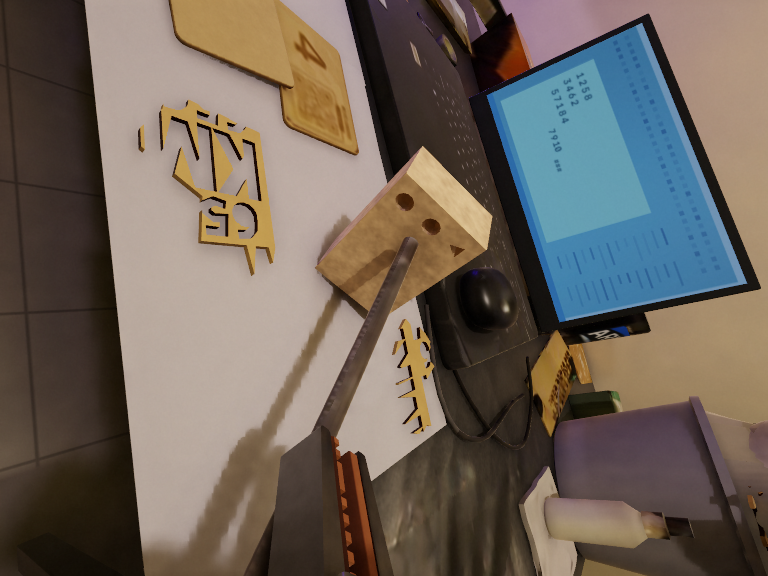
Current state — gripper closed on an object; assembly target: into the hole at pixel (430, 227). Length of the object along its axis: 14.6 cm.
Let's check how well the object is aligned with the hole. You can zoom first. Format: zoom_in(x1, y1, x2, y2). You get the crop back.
zoom_in(370, 190, 480, 300)
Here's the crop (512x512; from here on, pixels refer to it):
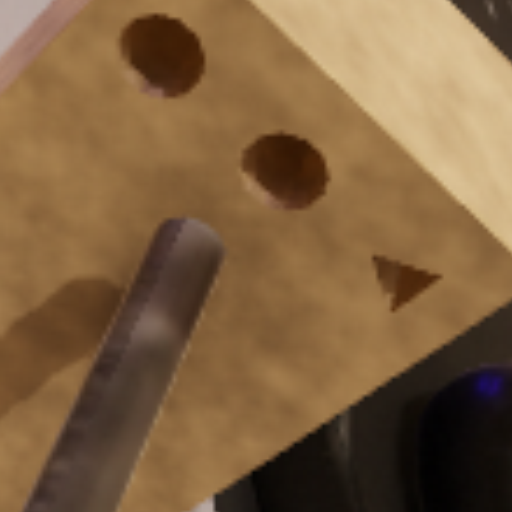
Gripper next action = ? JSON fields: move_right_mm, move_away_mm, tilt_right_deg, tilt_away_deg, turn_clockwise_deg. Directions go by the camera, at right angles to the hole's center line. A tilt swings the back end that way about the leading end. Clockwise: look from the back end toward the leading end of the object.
{"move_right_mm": 5.9, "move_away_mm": -9.8, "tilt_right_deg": 1, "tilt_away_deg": -8, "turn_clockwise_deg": 0}
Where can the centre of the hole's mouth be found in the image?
(283, 172)
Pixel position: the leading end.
(189, 246)
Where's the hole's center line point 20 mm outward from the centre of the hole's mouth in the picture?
(239, 286)
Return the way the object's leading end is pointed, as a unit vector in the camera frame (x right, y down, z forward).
[0.34, -0.73, 0.60]
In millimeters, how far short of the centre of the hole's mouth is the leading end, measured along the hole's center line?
4.2 mm
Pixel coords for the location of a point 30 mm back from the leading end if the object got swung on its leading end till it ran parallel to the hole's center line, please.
(108, 431)
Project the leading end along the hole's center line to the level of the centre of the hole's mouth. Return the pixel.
(199, 224)
